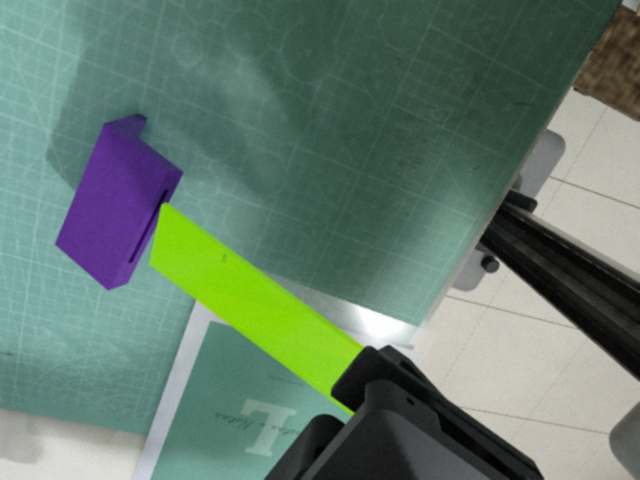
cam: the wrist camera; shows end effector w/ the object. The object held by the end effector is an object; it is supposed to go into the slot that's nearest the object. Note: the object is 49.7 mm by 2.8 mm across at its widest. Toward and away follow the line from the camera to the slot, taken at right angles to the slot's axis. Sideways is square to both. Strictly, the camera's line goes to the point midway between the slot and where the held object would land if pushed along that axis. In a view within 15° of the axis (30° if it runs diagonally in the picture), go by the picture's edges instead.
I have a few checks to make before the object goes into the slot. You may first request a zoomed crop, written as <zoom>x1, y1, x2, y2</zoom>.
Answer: <zoom>90, 70, 440, 420</zoom>
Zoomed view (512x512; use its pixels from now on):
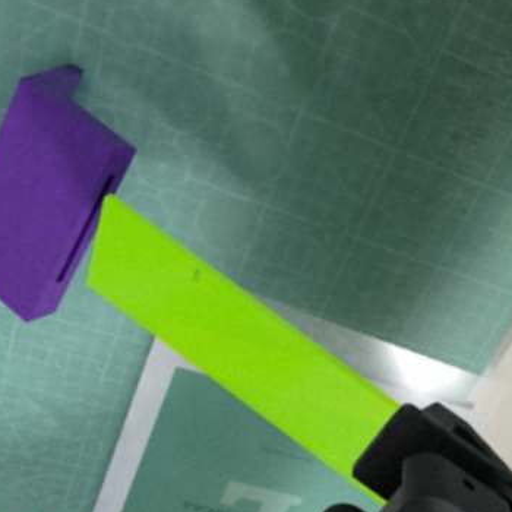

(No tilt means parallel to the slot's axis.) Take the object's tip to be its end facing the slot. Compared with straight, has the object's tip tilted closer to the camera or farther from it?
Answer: Closer to the camera.

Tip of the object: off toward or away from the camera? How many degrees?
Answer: Toward, 4°

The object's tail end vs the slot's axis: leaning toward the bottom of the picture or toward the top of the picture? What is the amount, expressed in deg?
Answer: 3 deg up

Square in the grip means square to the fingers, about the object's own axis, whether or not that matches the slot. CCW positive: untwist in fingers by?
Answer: -27°

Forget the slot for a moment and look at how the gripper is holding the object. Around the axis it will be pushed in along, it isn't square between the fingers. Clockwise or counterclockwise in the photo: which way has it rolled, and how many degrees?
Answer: counterclockwise, 27 degrees

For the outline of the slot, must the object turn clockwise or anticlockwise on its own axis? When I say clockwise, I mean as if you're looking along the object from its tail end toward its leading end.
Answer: Clockwise

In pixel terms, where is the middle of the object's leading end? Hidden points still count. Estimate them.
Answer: [97, 241]

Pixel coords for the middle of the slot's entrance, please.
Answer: [84, 230]

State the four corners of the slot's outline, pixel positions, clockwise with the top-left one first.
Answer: [109, 175], [115, 174], [62, 281], [55, 283]

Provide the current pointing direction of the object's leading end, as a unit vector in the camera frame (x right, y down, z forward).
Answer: [-0.81, -0.58, 0.06]

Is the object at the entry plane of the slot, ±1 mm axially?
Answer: No

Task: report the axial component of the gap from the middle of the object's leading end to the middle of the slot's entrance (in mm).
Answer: 6.7

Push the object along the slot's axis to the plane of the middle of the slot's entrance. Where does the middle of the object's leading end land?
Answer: [84, 231]

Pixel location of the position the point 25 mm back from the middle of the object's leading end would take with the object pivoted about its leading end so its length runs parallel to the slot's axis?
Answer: [146, 282]
